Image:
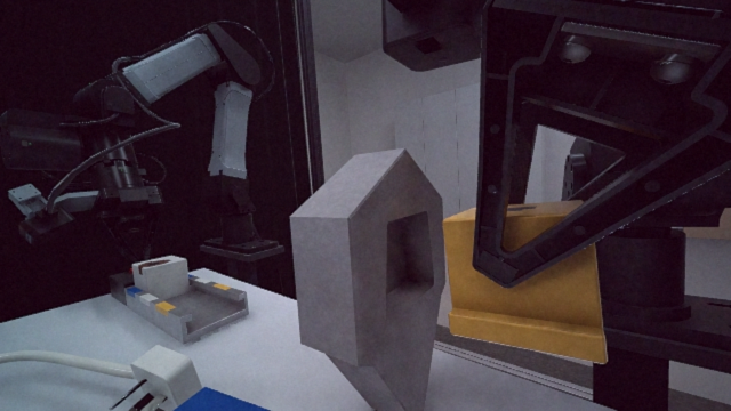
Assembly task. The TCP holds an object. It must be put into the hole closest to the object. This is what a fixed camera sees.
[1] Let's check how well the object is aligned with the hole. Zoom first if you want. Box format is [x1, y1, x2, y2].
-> [350, 111, 650, 411]
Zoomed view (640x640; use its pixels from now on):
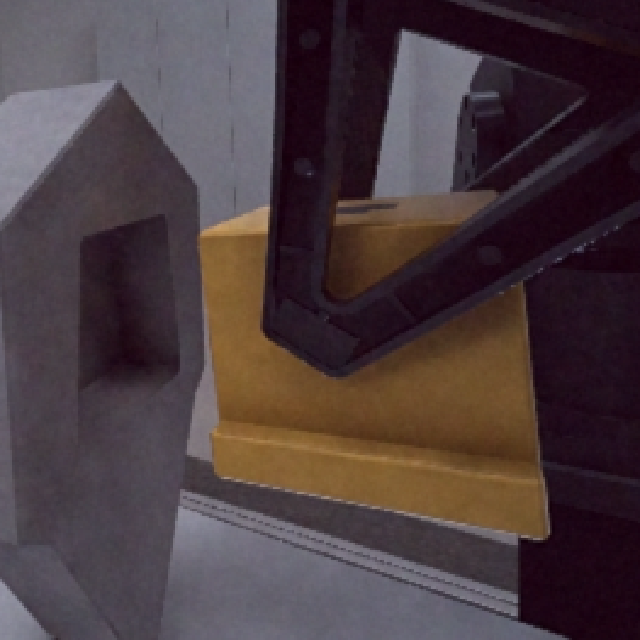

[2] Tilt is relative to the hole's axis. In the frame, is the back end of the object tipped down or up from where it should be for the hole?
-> up

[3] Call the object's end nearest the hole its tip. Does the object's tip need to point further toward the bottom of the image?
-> No

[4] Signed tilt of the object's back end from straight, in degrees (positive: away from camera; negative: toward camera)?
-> -2.0°

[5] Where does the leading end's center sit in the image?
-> (243, 319)

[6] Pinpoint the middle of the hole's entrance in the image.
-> (133, 317)

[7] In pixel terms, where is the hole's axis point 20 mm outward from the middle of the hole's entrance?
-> (216, 327)

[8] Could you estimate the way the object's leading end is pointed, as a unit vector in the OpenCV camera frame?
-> [-0.80, 0.08, 0.59]

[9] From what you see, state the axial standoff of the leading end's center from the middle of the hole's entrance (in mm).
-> 25.7 mm

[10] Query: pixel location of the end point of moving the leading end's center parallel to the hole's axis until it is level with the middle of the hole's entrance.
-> (133, 307)
